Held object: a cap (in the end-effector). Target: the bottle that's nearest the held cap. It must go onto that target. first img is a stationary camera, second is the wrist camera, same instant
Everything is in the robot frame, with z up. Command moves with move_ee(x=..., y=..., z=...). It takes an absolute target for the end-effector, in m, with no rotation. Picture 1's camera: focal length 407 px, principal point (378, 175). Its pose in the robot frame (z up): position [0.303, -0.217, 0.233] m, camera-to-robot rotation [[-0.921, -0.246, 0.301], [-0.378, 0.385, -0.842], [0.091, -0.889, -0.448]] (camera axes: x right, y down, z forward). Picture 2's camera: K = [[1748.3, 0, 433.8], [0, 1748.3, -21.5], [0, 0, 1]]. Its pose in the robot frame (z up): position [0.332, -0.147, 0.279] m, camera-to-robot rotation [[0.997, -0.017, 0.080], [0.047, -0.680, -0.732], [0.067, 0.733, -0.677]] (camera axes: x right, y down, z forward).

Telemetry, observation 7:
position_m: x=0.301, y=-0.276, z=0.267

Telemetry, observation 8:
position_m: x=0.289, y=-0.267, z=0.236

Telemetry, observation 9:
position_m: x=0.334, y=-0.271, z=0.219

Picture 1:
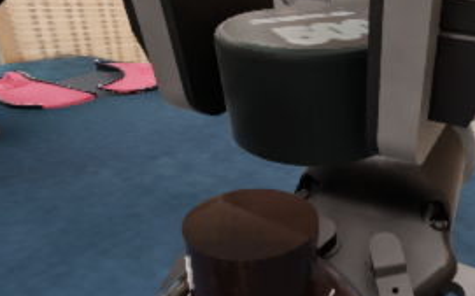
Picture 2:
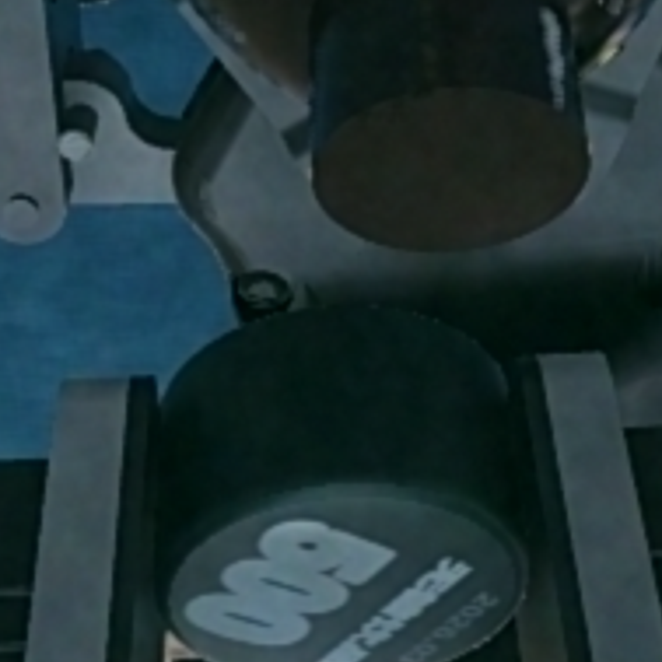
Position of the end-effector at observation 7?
x=0.301, y=-0.276, z=0.267
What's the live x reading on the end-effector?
0.334 m
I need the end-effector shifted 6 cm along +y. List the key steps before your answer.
Now at x=0.334, y=-0.271, z=0.219
Move by x=0.000, y=0.060, z=0.000
x: 0.334 + 0.000 = 0.334
y: -0.271 + 0.060 = -0.211
z: 0.219 + 0.000 = 0.219
Answer: move_ee(x=0.334, y=-0.211, z=0.219)
